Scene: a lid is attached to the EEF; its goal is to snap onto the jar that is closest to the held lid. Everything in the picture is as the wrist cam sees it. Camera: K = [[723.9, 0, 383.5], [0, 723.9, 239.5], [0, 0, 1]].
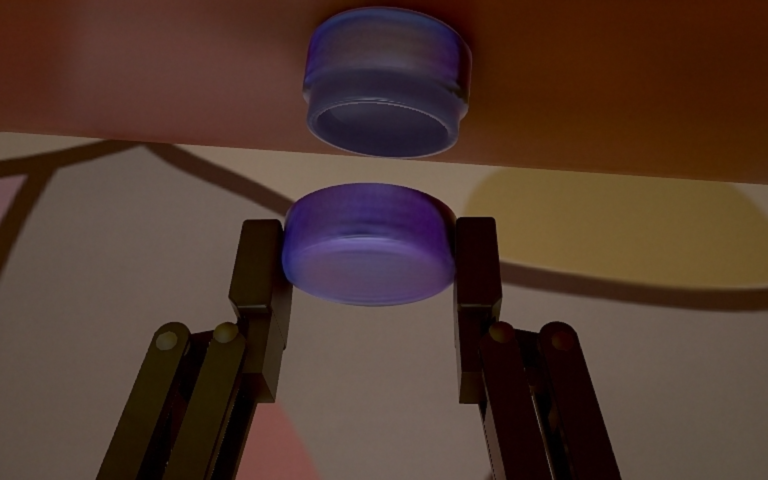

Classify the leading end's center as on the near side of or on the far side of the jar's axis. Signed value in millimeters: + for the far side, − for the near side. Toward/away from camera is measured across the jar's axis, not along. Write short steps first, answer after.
Leading end at [371, 228], jar at [381, 132]
Gap along the axis ≈ 19.4 mm
Pushed straight on, it lands at [380, 138]
Its miss has a component of 6.5 px to the far side
Scale that way ≈ 1.77 px/mm
Offset = 6.5 / 1.77 = 3.7 mm
=> +3.7
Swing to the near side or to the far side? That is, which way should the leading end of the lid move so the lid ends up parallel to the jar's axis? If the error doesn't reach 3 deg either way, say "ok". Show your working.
If it were straight, the lid would be seen about 76° from end-on
It's seen about 62° from end-on
Its rear end leans 76 - 62 = 14° to the near side, so its leading end points to the far side
=> near side
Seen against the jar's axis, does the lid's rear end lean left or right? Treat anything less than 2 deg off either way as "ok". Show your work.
Leading end at [371, 228]
10 mm back along its center line: [370, 272]
If it were straight, that would be at [366, 276]
The difference has a component of 3.3 px right
At about 5.04 px/mm, that's 3.3 / 5.04 = 0.7 mm
Its rear end leans asin(0.7 / 10) = 4° that way, so its leading end points left
=> right
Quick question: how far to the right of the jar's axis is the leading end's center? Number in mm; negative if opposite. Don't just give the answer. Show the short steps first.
Leading end at [371, 228], jar at [381, 132]
Gap along the axis ≈ 19.4 mm
Pushed straight on, it lands at [380, 138]
Its miss has a component of 0.4 px left
Scale that way ≈ 4.84 px/mm
Offset = 0.4 / 4.84 = 0.1 mm
=> -0.1
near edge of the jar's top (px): [385, 100]
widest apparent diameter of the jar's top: 154 px
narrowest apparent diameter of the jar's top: 57 px
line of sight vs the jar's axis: 69 deg
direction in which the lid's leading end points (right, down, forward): [0.02, -0.89, 0.46]
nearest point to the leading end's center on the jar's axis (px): [372, 223]
